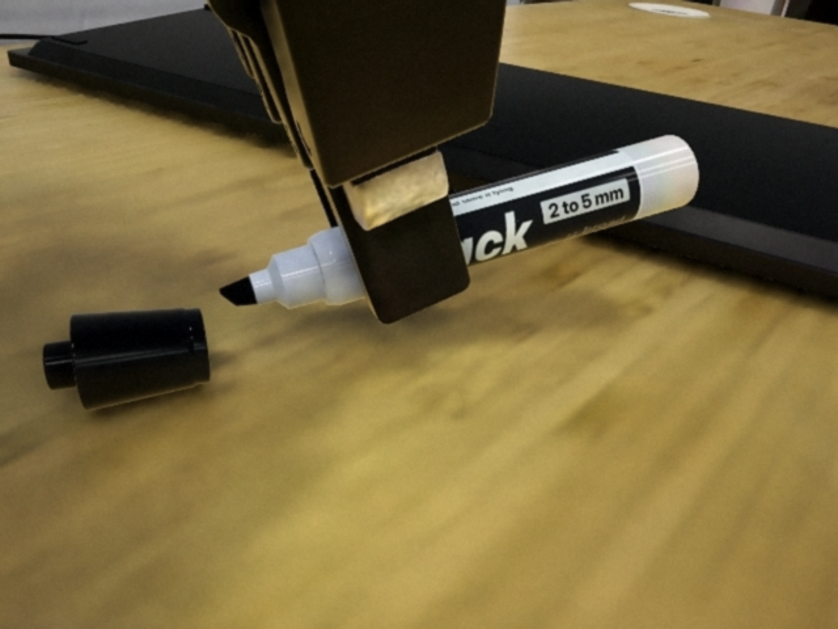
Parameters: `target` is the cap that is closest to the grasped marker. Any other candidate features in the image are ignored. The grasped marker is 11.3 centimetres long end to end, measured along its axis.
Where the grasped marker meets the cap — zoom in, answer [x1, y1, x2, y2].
[130, 170, 370, 410]
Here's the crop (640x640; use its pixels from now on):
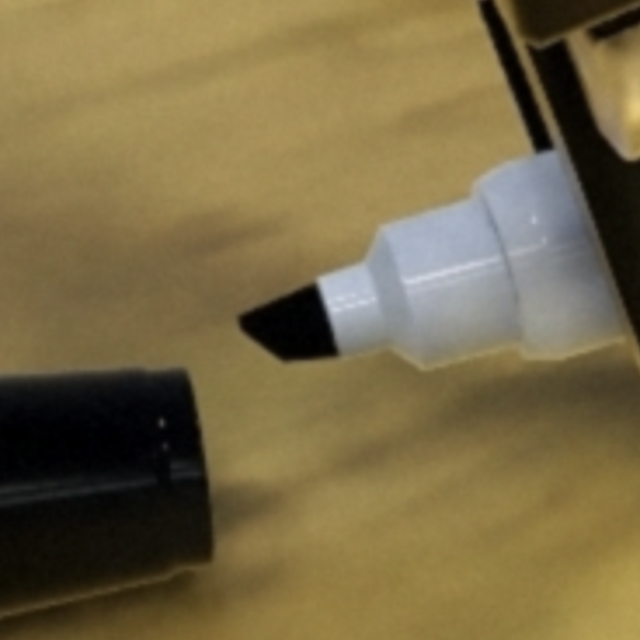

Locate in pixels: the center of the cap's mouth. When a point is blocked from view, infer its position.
(200, 465)

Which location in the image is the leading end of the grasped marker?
(242, 336)

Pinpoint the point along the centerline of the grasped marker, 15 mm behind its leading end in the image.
(427, 283)

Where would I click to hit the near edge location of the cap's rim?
(205, 467)

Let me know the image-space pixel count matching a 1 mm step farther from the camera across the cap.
0.9

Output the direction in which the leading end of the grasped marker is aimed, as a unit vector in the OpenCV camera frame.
[-0.93, 0.29, -0.24]

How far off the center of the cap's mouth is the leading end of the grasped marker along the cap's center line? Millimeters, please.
4.7 mm

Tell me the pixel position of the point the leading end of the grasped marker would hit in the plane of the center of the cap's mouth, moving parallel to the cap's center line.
(179, 343)

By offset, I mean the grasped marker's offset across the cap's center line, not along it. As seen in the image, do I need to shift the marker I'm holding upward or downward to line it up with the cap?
downward

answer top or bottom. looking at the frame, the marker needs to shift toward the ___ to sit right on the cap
bottom

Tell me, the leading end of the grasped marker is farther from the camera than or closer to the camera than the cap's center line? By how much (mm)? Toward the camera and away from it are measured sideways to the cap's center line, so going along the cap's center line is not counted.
Hard to tell from this view: probably between 1.0 mm closer and 15.0 mm farther. A closer look or another angle would help.

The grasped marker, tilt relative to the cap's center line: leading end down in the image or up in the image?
down

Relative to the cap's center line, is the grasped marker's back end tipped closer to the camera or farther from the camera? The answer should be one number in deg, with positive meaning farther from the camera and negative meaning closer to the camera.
-7

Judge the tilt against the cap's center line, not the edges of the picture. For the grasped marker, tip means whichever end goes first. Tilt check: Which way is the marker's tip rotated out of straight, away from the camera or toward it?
The tip is rotated 7° away from the camera.
